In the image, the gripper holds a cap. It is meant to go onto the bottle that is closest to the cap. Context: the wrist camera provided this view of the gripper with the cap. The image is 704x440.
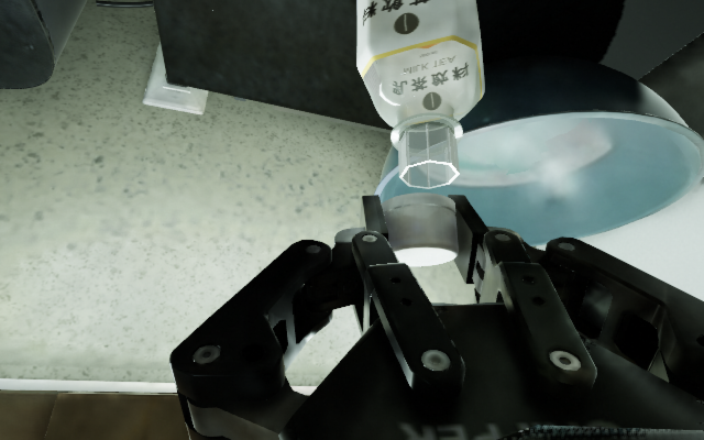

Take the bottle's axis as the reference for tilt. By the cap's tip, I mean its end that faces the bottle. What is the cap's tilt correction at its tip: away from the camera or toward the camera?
The tip needs 4° away from the camera.
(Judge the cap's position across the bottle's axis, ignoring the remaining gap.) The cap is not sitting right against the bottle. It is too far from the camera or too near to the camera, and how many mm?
Too near to the camera, by 7.4 mm.
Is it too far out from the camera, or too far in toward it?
Too far in toward the camera, 7.4 mm.
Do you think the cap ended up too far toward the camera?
Yes
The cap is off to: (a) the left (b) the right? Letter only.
a
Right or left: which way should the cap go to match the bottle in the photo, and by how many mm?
Right, 6.2 mm
